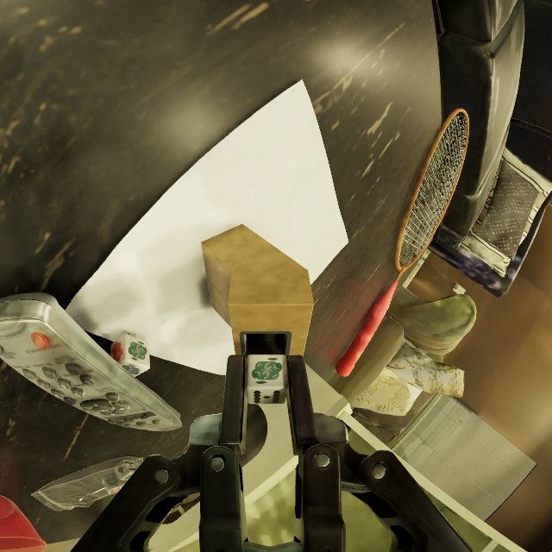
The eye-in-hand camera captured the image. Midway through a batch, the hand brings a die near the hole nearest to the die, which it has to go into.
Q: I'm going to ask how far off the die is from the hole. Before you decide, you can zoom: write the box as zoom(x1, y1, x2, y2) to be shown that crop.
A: zoom(190, 290, 330, 430)
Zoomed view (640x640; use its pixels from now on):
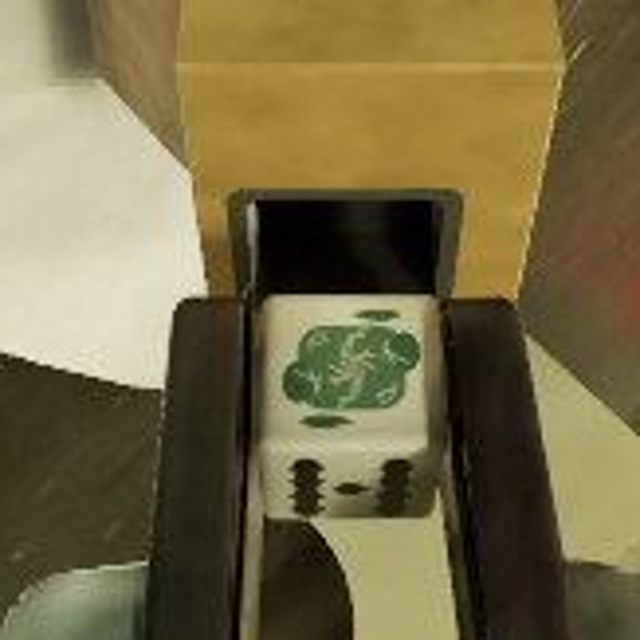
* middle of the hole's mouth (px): [344, 255]
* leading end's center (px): [349, 335]
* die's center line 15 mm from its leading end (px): [352, 477]
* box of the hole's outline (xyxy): [245, 200, 445, 304]
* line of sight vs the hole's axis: 57 degrees
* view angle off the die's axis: 59 degrees
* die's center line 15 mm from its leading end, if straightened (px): [352, 479]

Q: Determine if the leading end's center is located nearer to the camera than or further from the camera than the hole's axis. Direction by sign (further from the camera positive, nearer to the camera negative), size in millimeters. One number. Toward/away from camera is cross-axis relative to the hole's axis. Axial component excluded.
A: -6.0

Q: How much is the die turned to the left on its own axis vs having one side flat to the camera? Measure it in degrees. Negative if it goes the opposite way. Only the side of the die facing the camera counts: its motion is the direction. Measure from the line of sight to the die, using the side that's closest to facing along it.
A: -2

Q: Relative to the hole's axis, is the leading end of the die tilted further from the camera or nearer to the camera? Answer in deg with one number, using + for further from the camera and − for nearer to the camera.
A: 2
